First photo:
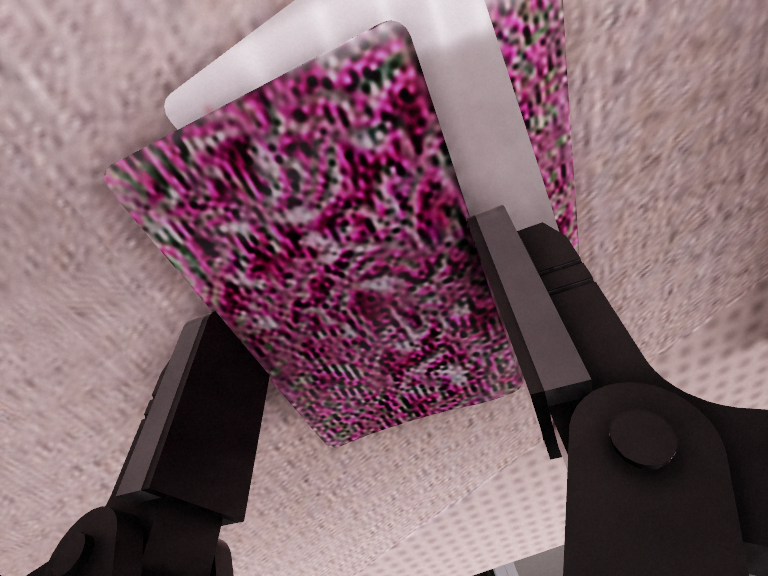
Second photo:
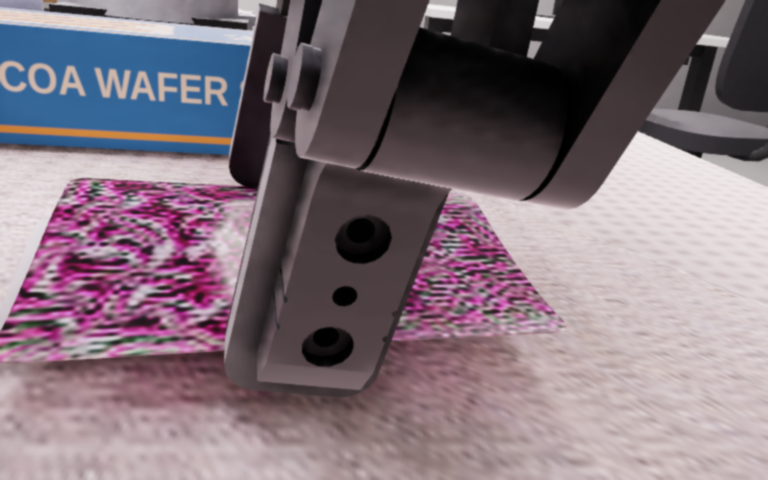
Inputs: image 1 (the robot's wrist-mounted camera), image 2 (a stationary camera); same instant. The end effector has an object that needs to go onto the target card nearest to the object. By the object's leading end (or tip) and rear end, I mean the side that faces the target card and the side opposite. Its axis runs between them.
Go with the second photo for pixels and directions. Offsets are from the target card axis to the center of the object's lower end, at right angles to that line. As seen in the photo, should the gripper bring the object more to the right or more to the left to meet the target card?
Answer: It should bring it more to the left.

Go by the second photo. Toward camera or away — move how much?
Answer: 18.3 mm away from the camera.

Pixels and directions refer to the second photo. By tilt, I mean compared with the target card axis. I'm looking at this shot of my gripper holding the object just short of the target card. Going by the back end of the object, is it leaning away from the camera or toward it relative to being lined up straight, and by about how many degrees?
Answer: Toward the camera, 8°

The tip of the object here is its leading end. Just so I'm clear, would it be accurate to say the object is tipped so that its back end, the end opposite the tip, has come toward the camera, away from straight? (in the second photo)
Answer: Yes

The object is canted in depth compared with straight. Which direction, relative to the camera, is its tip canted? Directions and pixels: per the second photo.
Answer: Away from the camera
